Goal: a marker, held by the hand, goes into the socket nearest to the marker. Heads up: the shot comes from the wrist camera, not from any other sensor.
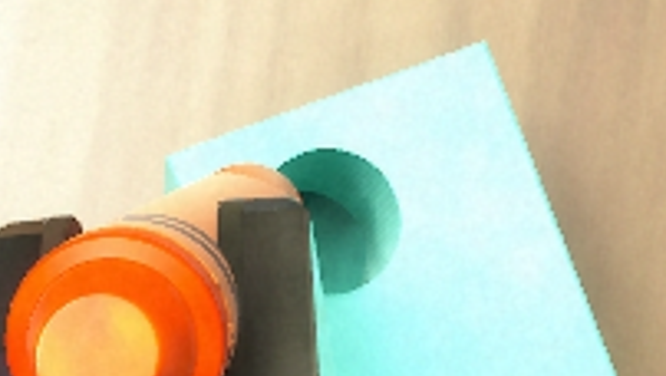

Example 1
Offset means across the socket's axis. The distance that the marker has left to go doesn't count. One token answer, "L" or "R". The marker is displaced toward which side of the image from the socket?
L
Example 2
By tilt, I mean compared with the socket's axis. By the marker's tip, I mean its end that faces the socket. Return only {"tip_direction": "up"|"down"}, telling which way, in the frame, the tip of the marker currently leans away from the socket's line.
{"tip_direction": "up"}
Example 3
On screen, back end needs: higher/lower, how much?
Higher, 12°
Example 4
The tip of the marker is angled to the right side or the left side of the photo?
It is angled to the right side.
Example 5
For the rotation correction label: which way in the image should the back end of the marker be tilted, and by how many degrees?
Right, 8°
